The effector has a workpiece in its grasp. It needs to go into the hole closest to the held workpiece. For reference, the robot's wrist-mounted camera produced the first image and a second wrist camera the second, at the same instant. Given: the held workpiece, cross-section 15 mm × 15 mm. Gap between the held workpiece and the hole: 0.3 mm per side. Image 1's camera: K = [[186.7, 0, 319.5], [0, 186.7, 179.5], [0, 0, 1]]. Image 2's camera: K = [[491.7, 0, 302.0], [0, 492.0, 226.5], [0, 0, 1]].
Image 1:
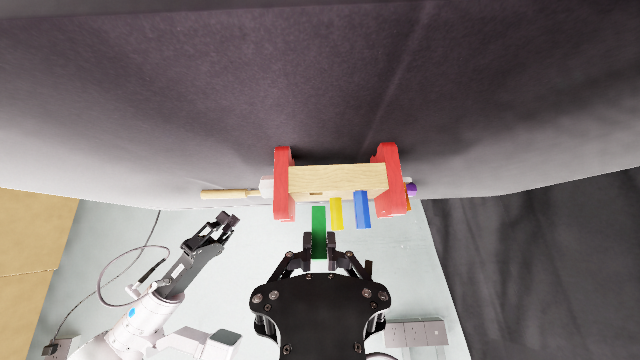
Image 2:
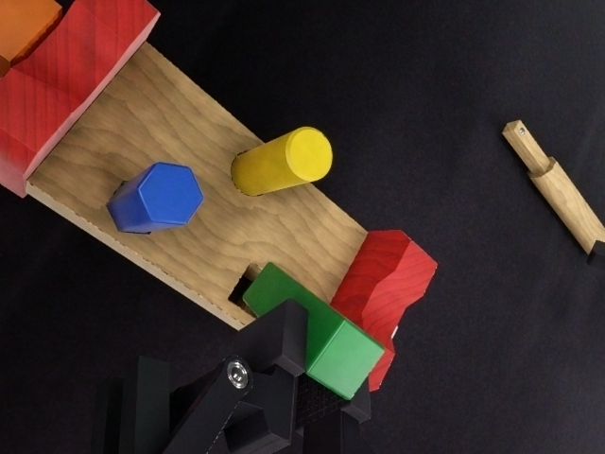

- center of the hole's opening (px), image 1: (315, 194)
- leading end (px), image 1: (318, 208)
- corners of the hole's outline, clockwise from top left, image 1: (308, 192), (322, 192), (322, 195), (309, 195)
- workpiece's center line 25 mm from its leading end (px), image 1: (318, 230)
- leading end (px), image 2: (271, 290)
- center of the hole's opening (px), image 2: (256, 291)
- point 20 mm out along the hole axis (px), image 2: (282, 296)
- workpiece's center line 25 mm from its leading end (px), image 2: (300, 317)
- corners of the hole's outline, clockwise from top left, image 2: (251, 261), (283, 284), (261, 322), (227, 299)
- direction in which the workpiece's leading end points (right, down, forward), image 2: [-0.38, -0.18, 0.91]
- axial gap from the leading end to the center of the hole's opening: 15.9 mm
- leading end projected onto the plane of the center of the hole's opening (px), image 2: (251, 287)
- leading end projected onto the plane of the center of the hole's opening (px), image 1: (317, 193)
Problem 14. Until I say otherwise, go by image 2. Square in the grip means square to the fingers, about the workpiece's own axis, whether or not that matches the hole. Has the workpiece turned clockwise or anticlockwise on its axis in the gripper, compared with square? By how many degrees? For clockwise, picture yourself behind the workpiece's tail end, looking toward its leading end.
2 deg anticlockwise
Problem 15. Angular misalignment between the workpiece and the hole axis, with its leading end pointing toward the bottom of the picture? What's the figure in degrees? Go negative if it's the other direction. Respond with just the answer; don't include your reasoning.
-14
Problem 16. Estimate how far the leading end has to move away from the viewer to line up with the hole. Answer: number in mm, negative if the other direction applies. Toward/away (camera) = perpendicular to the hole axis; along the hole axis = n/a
+2.1
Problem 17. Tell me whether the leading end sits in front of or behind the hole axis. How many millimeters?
2.1 mm in front
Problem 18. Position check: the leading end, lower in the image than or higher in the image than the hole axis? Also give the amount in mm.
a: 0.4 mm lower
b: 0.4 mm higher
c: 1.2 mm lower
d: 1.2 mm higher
d
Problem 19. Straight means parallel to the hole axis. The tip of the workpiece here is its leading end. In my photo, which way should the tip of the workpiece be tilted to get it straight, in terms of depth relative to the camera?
Toward the camera
